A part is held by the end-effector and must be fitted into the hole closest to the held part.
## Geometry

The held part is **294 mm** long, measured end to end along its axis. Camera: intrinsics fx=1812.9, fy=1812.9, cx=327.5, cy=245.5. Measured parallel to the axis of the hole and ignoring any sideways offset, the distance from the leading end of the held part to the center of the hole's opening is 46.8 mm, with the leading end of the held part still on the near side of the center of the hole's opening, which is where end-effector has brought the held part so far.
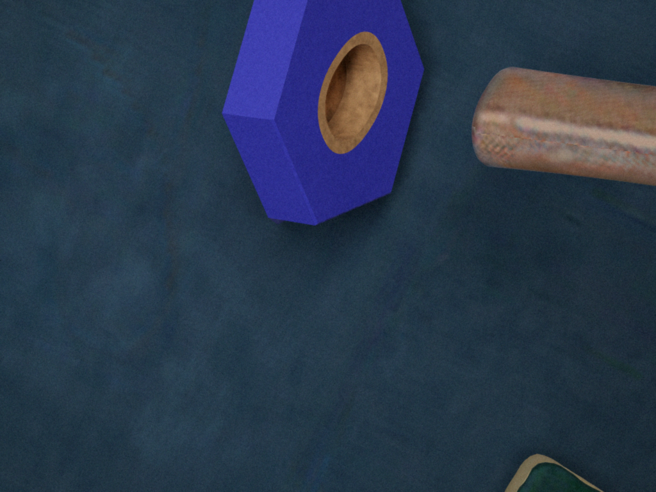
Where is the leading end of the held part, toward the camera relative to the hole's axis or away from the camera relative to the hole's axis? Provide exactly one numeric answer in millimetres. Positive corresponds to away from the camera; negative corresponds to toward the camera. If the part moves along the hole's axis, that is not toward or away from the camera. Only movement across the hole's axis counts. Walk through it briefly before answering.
Leading end at (494, 115), hole at (353, 92)
Gap along the axis ≈ 46.8 mm
Pushed straight in, it lands at (340, 97)
Its miss has a component of 12.3 px toward the camera
Scale that way ≈ 2.0 px/mm
Offset = 12.3 / 2.0 = 6.2 mm
Answer: -6.2
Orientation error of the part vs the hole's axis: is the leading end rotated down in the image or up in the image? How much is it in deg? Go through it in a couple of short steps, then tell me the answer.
Leading end at (494, 115)
30 mm back along its center line: (601, 129)
If it were straight, that would be at (601, 128)
The difference has a component of 1.3 px down in the image
At about 4.09 px/mm, that's 1.3 / 4.09 = 0.3 mm
Its rear end leans asin(0.3 / 30) = 1° that way, so its leading end points up in the image
Answer: Up, 1 degree
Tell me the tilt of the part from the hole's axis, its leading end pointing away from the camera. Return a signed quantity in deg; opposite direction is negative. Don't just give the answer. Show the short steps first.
If it were straight, the part would be seen about 62° from end-on
It's seen about 62° from end-on
Its rear end leans 62 - 62 = 0°
Answer: 0
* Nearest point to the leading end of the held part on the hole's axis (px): (506, 110)
